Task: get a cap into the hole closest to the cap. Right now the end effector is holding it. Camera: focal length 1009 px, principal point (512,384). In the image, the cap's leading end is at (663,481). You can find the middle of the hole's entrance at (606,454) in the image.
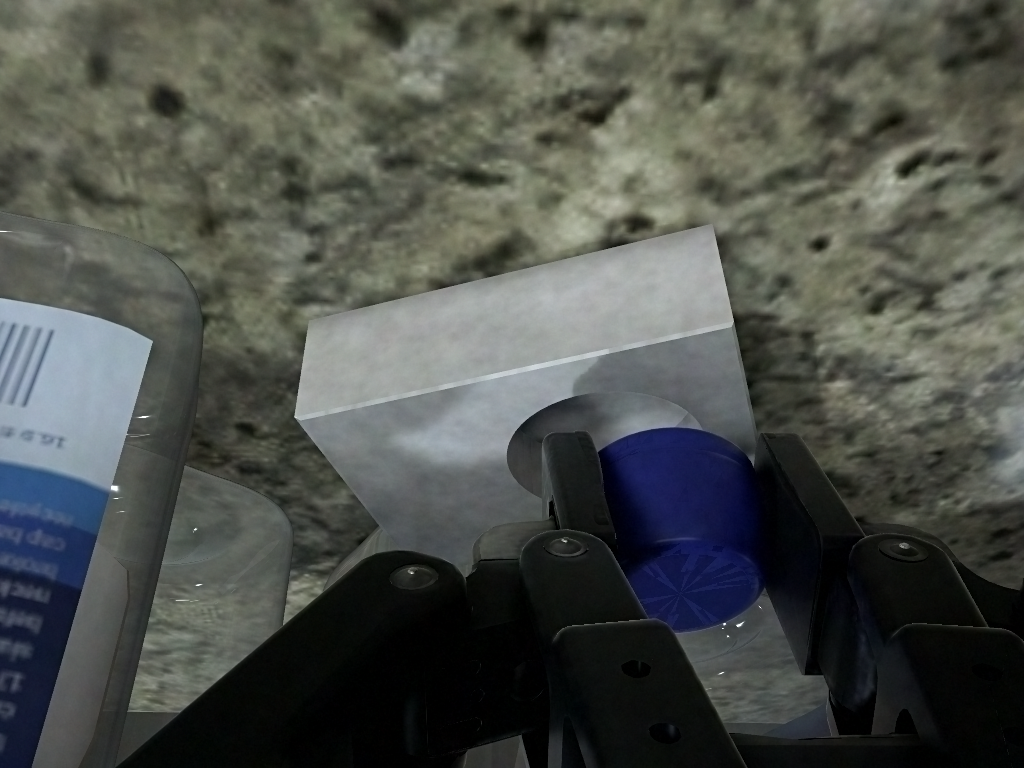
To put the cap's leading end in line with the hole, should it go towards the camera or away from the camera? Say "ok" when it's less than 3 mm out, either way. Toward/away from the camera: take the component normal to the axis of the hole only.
away
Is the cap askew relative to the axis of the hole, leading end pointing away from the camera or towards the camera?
away
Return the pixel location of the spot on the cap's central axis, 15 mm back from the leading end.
(674,555)
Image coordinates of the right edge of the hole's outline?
(706,443)
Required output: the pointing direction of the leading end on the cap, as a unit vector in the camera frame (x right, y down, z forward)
[-0.01, -0.72, 0.69]
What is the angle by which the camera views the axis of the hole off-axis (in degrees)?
54
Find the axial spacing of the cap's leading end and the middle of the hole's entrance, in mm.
11
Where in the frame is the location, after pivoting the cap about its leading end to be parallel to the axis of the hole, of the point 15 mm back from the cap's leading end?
(674,558)
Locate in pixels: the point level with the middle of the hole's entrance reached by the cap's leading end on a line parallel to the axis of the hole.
(656,429)
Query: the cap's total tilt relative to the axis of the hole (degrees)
4
